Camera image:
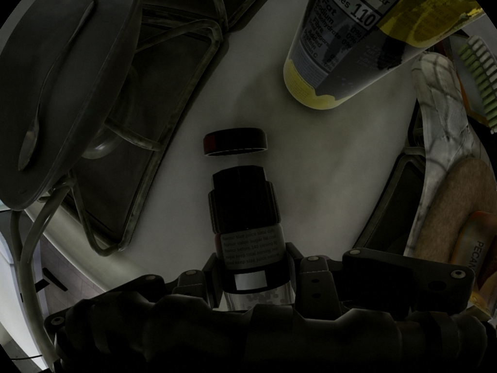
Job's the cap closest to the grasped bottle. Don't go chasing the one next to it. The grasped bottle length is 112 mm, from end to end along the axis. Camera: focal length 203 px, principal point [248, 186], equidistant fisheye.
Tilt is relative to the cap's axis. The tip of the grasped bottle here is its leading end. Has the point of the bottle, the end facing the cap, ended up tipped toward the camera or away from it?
Away from it

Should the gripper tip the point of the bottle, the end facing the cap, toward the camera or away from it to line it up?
Toward the camera

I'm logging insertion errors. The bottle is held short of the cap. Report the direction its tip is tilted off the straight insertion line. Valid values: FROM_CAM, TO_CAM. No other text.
FROM_CAM

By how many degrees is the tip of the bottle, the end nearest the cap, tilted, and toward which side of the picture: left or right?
3° to the left
